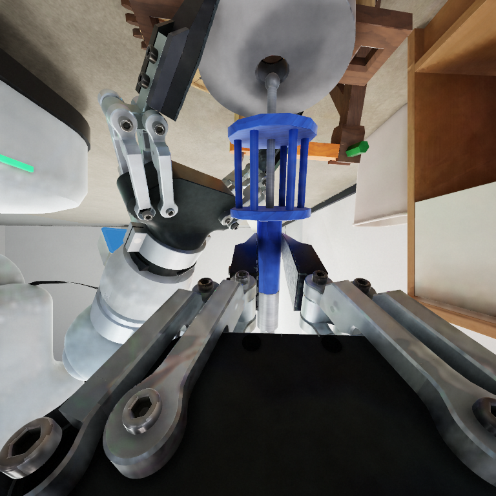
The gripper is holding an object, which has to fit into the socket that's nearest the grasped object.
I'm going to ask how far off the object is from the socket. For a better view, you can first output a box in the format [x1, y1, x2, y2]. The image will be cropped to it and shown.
[190, 20, 320, 150]
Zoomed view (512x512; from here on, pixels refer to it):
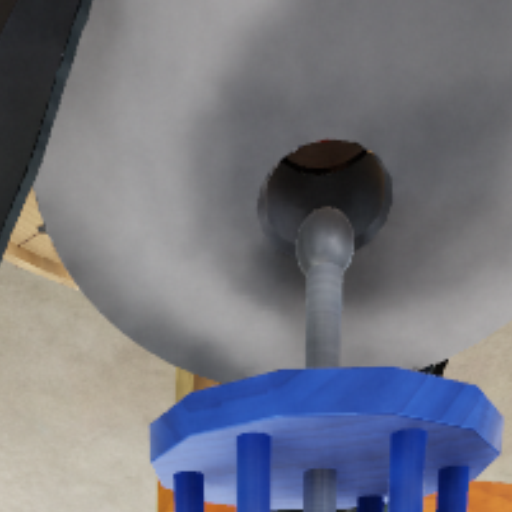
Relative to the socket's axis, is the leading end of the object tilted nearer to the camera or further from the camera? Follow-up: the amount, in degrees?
15.3° nearer
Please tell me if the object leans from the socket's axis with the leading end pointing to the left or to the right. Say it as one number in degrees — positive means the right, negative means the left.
+0.9
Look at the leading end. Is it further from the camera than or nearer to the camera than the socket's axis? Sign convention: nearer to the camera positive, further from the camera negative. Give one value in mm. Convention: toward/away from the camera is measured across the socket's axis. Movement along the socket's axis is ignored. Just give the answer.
+2
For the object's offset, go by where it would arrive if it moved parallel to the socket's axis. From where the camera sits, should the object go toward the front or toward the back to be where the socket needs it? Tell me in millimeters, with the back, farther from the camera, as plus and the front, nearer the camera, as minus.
+2 mm
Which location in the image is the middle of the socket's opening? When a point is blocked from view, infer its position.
(324, 205)
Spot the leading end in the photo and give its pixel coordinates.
(325, 211)
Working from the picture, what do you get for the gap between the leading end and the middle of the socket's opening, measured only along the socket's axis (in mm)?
3
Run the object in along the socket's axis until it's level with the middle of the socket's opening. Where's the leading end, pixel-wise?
(325, 192)
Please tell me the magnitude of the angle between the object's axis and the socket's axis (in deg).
15.3
